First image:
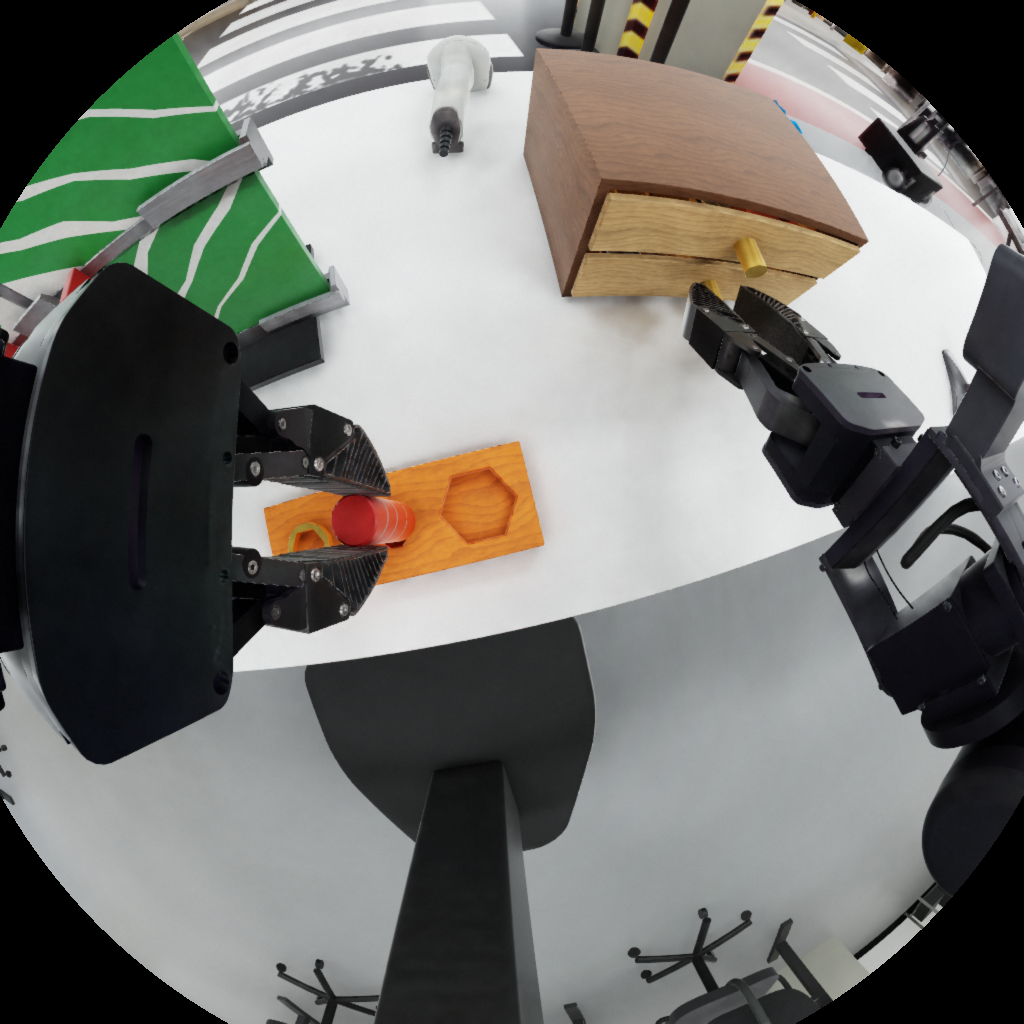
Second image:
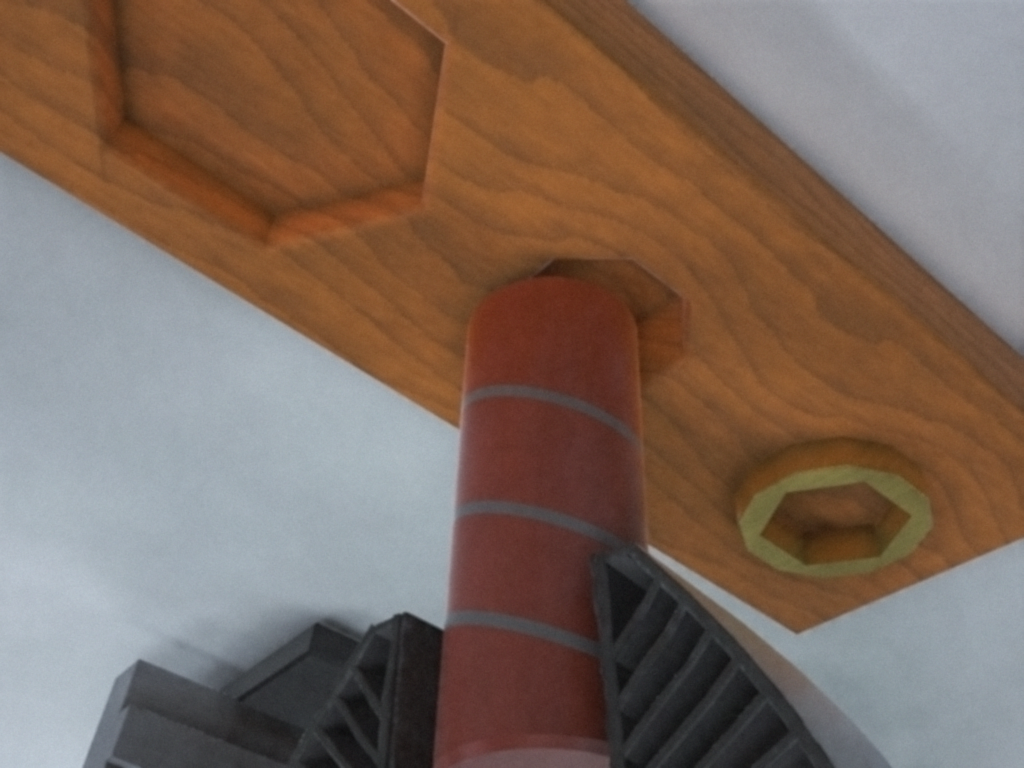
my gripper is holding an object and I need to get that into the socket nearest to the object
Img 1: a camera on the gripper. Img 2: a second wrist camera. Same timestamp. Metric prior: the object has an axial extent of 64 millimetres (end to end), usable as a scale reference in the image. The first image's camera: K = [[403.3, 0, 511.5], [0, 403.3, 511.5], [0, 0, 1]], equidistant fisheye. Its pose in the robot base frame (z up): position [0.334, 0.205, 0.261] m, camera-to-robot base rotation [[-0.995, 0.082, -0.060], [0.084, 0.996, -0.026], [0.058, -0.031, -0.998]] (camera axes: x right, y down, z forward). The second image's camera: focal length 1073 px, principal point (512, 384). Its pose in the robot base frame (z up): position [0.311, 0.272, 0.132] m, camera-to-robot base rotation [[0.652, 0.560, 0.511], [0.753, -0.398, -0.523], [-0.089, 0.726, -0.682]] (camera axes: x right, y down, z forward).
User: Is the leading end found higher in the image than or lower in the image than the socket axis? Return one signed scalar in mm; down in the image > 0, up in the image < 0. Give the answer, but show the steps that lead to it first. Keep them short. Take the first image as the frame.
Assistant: Leading end at (397, 521), socket at (389, 527)
Gap along the axis ≈ 3.2 mm
Pushed straight in, it lands at (398, 521)
Its miss has a component of 5.8 px up in the image
Scale that way ≈ 1.64 px/mm
Offset = 5.8 / 1.64 = 3.5 mm
Final answer: -3.5
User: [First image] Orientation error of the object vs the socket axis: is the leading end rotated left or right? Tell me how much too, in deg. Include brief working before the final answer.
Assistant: Leading end at (397, 521)
50 mm back along its center line: (364, 520)
If it were straight, that would be at (373, 520)
The difference has a component of 9.3 px left
At about 1.95 px/mm, that's 9.3 / 1.95 = 4.8 mm
Its tail end leans asin(4.8 / 50) = 6° that way, so its leading end points right
Final answer: right, 6 deg
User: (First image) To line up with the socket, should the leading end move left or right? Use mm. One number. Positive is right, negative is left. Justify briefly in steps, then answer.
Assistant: Leading end at (397, 521), socket at (389, 527)
Gap along the axis ≈ 3.2 mm
Pushed straight in, it lands at (398, 521)
Its miss has a component of 8.9 px right
Scale that way ≈ 1.57 px/mm
Offset = 8.9 / 1.57 = 5.7 mm
Final answer: -5.7
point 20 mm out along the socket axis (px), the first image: (380, 527)
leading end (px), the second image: (552, 331)
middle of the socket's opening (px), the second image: (595, 330)
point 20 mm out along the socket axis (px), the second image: (589, 434)
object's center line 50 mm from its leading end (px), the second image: (547, 661)
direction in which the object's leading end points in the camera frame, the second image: [0.03, -0.78, 0.63]
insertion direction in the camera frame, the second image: [0.09, -0.73, 0.68]
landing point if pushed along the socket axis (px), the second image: (553, 315)
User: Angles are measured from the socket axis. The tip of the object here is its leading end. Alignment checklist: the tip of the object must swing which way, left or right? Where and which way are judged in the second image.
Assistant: right
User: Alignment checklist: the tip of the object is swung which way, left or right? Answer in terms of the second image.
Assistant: left
